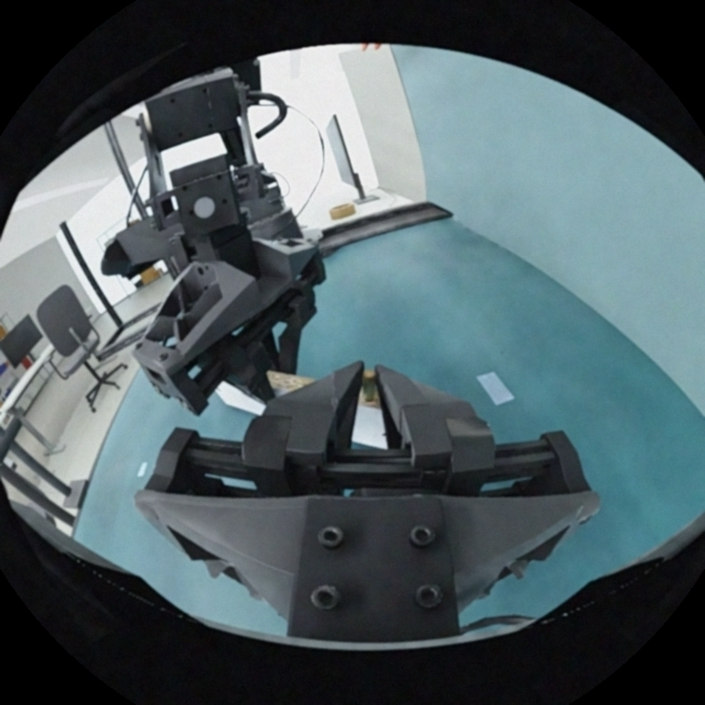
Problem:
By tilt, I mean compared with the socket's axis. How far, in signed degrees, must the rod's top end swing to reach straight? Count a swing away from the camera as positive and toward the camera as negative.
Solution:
+14°

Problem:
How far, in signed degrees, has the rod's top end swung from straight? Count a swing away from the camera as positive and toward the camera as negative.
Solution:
-14°

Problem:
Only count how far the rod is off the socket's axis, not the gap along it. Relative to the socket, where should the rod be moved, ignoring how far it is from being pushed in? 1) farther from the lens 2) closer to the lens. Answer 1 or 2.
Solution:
1

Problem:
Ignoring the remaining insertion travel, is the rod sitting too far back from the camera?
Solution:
No.

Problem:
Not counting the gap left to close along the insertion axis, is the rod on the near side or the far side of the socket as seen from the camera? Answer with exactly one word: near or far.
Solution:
near

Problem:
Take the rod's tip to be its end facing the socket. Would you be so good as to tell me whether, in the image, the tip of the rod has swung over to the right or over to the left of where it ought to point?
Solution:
It has swung 11° over to the left.

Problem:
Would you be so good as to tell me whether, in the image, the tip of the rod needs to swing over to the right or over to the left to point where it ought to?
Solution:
It needs to swing 11° over to the right.

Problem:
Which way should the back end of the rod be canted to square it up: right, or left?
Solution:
It should be canted left.
